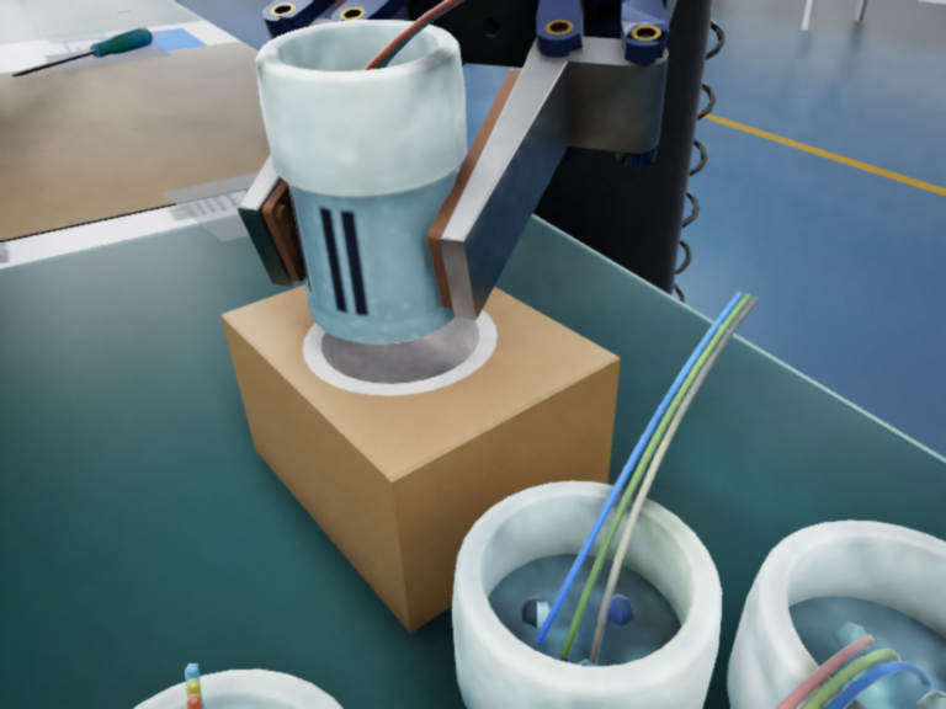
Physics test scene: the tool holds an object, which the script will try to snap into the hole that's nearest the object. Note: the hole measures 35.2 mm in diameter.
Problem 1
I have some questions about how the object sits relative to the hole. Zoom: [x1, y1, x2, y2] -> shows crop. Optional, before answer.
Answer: [150, 0, 720, 570]
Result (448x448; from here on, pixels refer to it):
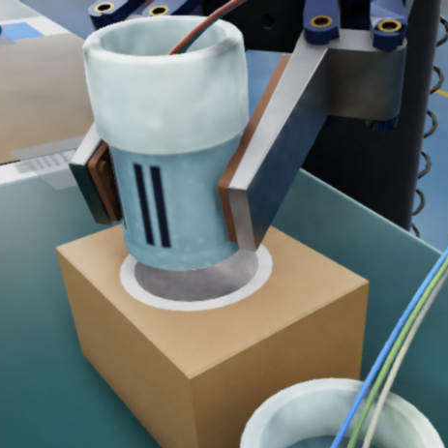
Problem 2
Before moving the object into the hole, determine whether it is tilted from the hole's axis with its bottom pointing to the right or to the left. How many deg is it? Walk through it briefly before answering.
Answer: Bottom at [186, 234]
50 mm back along its center line: [164, 46]
If it were straight, that would be at [166, 42]
The difference has a component of 2.2 px to the left
At about 4.5 px/mm, that's 2.2 / 4.5 = 0.5 mm
Its tail end leans asin(0.5 / 50) = 1° that way, so its bottom points to the right
Final answer: 1° right
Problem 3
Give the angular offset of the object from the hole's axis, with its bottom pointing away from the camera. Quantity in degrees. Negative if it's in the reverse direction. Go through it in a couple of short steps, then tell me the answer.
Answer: Bottom at [186, 234]
50 mm back along its center line: [164, 46]
If it were straight, that would be at [166, 42]
The difference has a component of 3.6 px nearer to the camera
At about 0.98 px/mm, that's 3.6 / 0.98 = 3.7 mm
Its tail end leans asin(3.7 / 50) = 4° that way, so its bottom points further from the camera
Final answer: 4
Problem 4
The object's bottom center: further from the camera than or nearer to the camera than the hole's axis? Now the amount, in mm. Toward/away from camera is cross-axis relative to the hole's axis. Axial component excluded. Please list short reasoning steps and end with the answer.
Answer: Bottom at [186, 234], hole at [196, 264]
Gap along the axis ≈ 9.8 mm
Pushed straight in, it lands at [190, 264]
Its miss has a component of 1.0 px further from the camera
Scale that way ≈ 1.88 px/mm
Offset = 1.0 / 1.88 = 0.5 mm
Final answer: 0.5 mm further
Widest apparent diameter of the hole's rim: 125 px
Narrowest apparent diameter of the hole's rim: 67 px
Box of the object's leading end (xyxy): [124, 202, 247, 271]
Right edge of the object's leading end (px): [247, 228]
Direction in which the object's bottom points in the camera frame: [0.03, 0.78, 0.62]
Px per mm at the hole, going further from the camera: 1.9
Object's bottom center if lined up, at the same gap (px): [193, 234]
